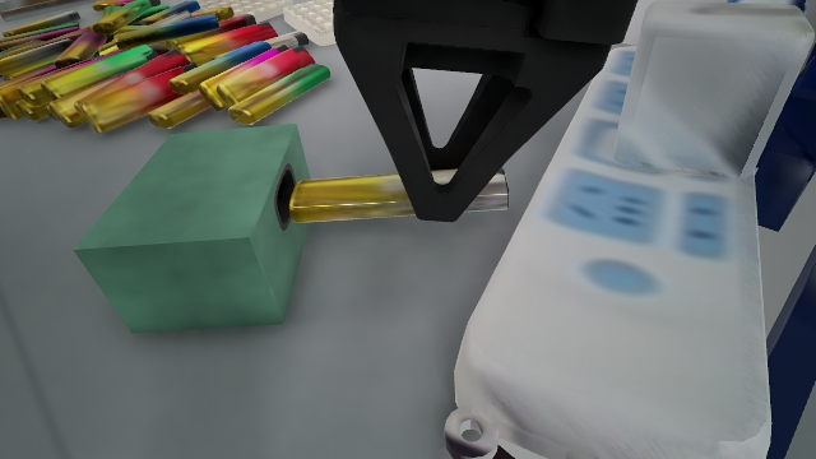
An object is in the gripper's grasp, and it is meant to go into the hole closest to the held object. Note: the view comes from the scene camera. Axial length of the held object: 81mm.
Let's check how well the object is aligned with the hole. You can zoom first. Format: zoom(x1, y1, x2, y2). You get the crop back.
zoom(240, 100, 440, 300)
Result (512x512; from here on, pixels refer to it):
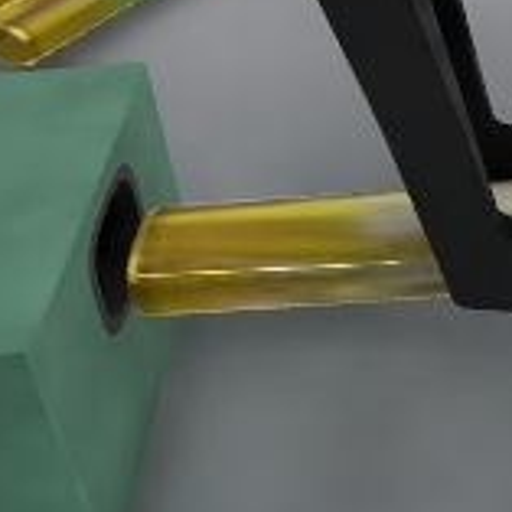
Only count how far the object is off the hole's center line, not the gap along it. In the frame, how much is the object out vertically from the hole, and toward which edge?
2.3 mm, toward the bottom edge
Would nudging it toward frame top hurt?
No
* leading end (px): (140, 260)
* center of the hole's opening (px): (120, 247)
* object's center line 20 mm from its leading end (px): (271, 251)
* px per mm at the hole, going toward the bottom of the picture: 6.7
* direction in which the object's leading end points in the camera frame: [-1.00, 0.06, 0.07]
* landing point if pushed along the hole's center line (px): (124, 261)
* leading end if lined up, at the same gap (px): (136, 245)
